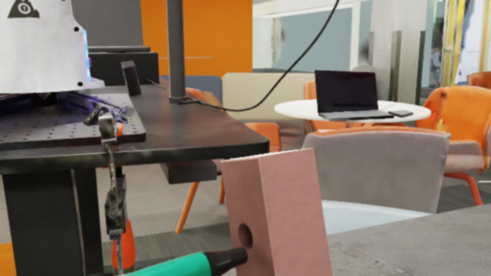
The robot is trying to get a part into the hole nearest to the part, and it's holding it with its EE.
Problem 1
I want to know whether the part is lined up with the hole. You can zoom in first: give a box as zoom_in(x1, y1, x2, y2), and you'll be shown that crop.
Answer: zoom_in(150, 116, 310, 276)
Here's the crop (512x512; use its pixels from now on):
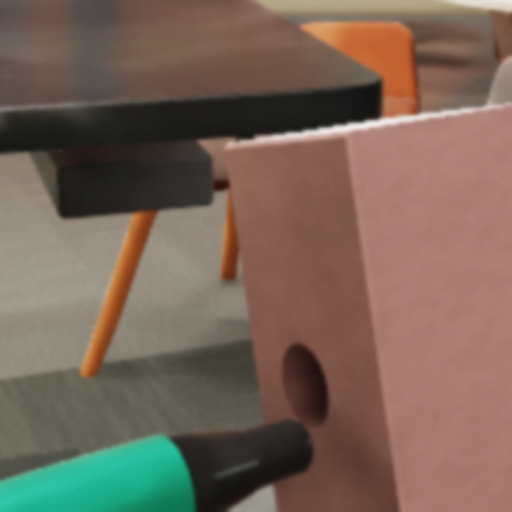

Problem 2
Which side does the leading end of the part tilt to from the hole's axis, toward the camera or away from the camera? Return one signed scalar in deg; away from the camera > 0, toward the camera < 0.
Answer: 0.0

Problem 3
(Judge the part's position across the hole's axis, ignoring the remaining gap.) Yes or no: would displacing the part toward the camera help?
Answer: No

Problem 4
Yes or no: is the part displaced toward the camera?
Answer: Yes
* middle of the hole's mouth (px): (304, 386)
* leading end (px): (301, 443)
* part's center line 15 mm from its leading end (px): (190, 479)
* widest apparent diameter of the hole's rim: 87 px
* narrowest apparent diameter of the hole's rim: 43 px
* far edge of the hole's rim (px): (284, 392)
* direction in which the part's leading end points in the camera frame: [0.83, -0.13, 0.54]
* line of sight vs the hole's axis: 60.3°
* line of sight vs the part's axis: 61.0°
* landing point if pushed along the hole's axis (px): (339, 432)
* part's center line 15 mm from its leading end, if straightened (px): (189, 476)
